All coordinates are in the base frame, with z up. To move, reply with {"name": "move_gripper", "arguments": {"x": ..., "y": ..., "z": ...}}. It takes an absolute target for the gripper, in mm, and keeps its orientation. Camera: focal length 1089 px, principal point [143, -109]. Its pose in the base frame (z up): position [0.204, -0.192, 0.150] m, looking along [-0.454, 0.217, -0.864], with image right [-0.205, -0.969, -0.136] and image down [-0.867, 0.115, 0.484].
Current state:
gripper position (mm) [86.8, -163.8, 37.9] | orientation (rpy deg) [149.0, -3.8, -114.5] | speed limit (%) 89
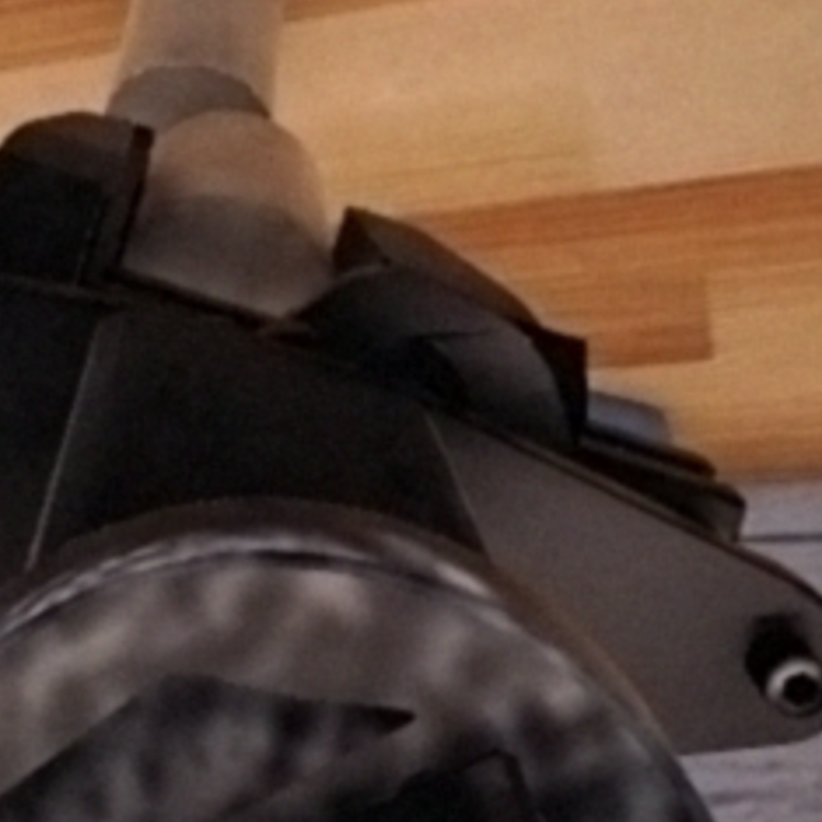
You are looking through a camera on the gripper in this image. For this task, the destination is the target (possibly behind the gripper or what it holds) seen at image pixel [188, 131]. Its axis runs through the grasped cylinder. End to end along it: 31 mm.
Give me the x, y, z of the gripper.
[86.8, -163.8, 37.9]
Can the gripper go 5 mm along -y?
{"name": "move_gripper", "arguments": {"x": 86.8, "y": -168.8, "z": 37.9}}
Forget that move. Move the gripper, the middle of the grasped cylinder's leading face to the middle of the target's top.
{"name": "move_gripper", "arguments": {"x": 88.8, "y": -156.1, "z": 24.5}}
